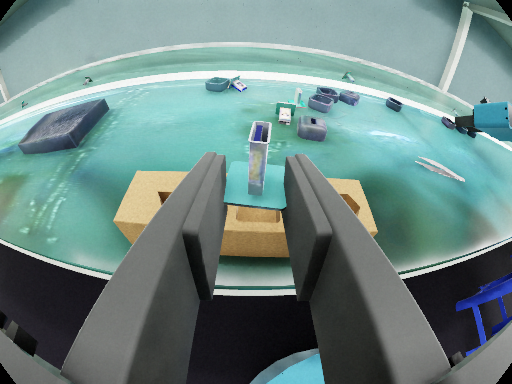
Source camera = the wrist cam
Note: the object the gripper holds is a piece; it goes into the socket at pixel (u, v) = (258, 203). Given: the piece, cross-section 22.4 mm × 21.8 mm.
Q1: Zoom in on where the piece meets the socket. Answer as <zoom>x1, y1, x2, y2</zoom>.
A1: <zoom>130, 60, 400, 330</zoom>
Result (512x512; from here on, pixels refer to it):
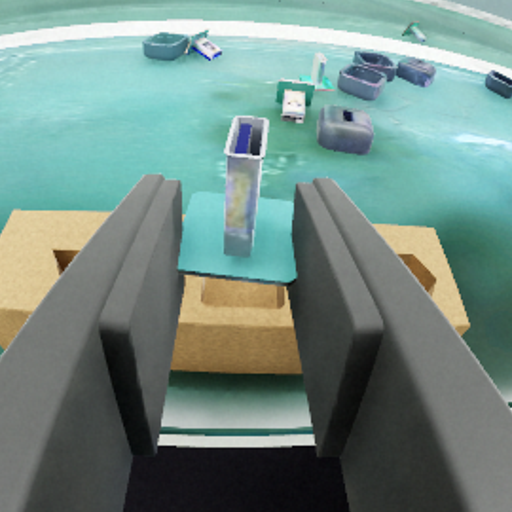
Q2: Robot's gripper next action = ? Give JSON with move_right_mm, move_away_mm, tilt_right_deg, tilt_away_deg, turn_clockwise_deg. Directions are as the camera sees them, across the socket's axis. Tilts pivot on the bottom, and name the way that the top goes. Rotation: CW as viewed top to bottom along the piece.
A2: {"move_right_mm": 1.7, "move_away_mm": 19.2, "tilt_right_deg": 0, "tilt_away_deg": -4, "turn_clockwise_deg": -6}
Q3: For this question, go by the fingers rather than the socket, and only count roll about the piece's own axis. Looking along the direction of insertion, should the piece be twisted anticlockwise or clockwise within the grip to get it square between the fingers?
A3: anticlockwise
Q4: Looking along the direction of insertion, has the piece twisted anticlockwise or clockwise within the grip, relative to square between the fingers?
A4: clockwise
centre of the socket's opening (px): (243, 272)
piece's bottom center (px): (238, 241)
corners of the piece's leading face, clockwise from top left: (193, 200), (295, 211), (294, 292), (169, 277)
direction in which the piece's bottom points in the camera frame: [-0.05, 0.71, 0.70]
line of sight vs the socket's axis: 38°
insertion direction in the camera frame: [-0.05, 0.66, 0.75]
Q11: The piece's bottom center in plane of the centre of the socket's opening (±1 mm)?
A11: no
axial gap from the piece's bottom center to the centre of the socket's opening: 34 mm
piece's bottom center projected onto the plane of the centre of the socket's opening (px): (231, 330)
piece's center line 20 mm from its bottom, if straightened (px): (244, 155)
